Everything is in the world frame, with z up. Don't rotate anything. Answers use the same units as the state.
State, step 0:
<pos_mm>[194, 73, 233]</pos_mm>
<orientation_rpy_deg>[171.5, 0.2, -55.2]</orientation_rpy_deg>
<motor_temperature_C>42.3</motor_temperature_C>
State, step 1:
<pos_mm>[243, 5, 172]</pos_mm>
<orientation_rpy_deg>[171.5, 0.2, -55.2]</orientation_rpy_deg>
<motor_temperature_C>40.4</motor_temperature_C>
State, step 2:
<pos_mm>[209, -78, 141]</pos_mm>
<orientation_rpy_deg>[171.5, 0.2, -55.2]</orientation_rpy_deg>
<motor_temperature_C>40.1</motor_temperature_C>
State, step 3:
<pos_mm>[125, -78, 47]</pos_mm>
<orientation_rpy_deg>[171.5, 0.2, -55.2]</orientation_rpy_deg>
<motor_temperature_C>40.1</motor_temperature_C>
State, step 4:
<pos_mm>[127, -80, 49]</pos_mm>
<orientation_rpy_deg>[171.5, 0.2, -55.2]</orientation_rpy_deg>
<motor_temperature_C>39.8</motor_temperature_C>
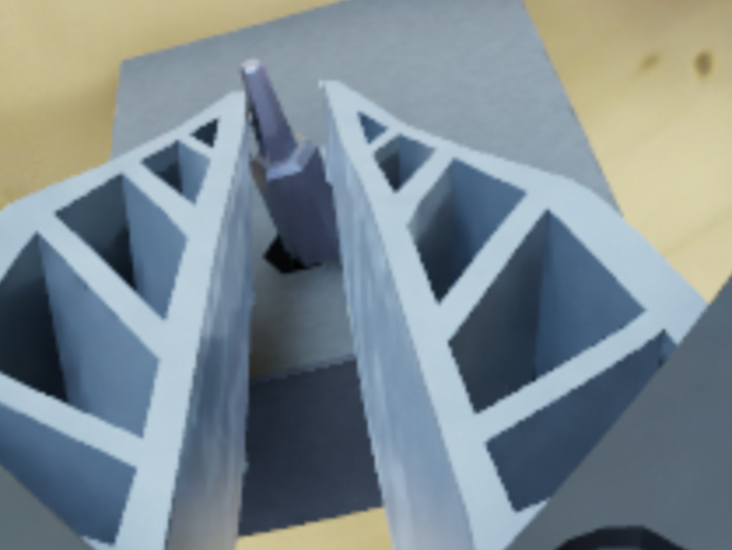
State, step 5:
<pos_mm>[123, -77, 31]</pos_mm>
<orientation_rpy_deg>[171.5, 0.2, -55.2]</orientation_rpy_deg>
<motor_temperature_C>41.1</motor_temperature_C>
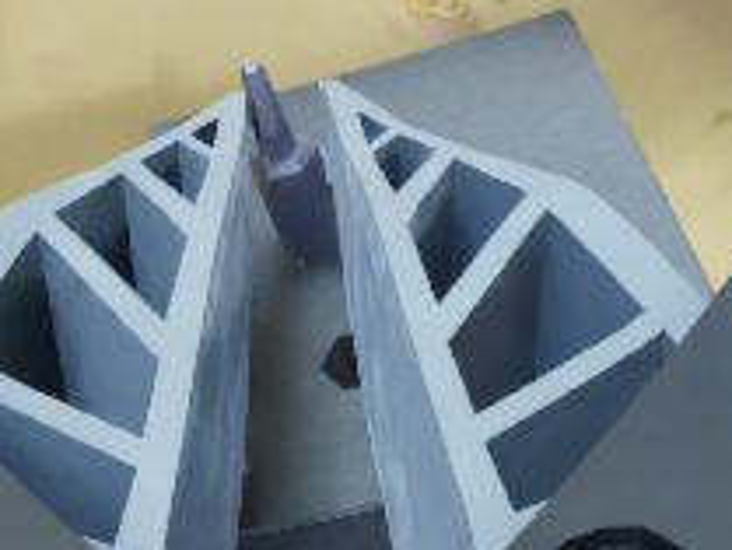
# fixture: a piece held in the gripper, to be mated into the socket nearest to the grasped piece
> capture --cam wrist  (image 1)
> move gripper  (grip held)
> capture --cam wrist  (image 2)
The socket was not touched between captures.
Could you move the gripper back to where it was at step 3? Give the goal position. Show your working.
Now at [123, -77, 31]
Move by [2, -1, 16]
x: 123 + 2 = 125
y: -77 - 1 = -78
z: 31 + 16 = 47
Answer: [125, -78, 47]
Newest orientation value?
[171.5, 0.2, -55.2]
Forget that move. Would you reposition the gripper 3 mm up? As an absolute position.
[123, -77, 34]
